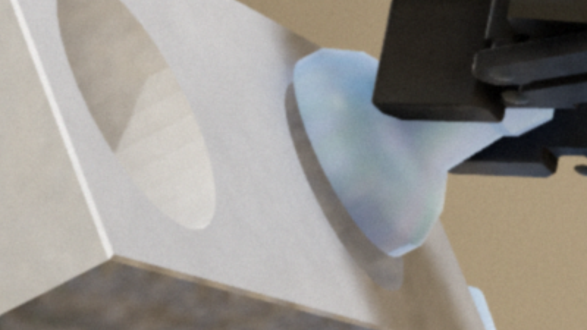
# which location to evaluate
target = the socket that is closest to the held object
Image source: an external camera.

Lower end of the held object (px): [350, 157]
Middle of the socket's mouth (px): [345, 185]
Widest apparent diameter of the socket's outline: 232 px
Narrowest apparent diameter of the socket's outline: 61 px
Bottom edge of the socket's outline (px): [398, 289]
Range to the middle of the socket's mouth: 38.5 cm
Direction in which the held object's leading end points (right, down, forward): [-0.87, 0.43, 0.23]
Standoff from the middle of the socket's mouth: 2.7 mm
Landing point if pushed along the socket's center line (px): [336, 164]
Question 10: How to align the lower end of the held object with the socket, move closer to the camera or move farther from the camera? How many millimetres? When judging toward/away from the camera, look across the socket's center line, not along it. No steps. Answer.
Closer, 0.8 mm
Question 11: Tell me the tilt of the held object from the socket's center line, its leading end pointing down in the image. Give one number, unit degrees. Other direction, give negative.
0
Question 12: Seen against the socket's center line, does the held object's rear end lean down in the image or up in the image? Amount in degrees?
0°
